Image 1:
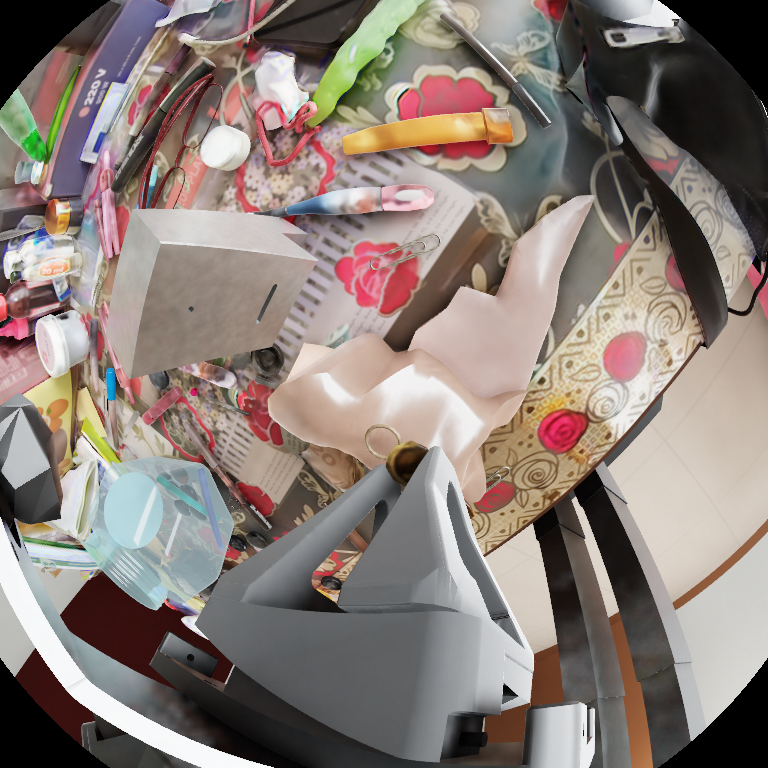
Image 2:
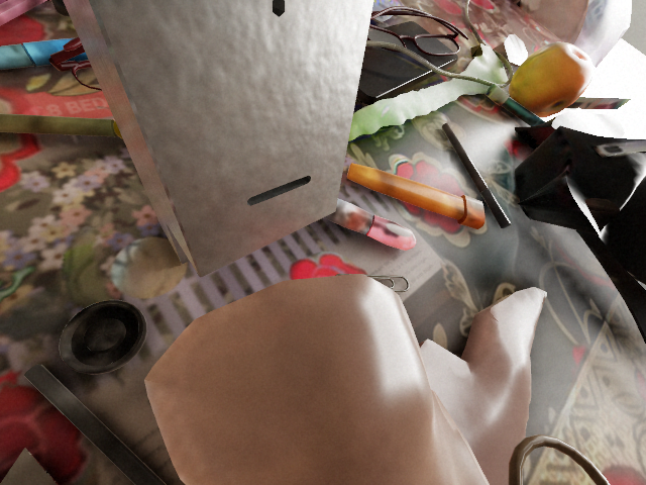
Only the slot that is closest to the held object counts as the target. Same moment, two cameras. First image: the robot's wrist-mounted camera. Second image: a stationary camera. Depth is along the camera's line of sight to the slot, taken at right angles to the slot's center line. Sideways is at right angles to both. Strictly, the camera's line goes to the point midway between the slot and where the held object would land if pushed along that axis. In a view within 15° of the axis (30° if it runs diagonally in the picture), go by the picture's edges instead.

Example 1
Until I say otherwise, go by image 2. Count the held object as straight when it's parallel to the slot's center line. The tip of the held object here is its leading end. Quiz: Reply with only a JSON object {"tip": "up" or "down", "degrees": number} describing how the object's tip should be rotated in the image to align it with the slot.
{"tip": "down", "degrees": 3}
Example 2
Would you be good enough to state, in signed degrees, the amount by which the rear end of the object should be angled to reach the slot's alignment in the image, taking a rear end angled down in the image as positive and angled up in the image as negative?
-3°
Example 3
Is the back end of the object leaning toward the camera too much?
No
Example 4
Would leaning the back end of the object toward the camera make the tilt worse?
No
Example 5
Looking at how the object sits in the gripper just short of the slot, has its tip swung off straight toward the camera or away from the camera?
Its tip has swung 3° toward the camera.
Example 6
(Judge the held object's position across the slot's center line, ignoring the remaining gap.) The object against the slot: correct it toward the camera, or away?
away
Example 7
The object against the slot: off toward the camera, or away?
toward the camera
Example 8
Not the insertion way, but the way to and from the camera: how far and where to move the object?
8 mm farther from the camera
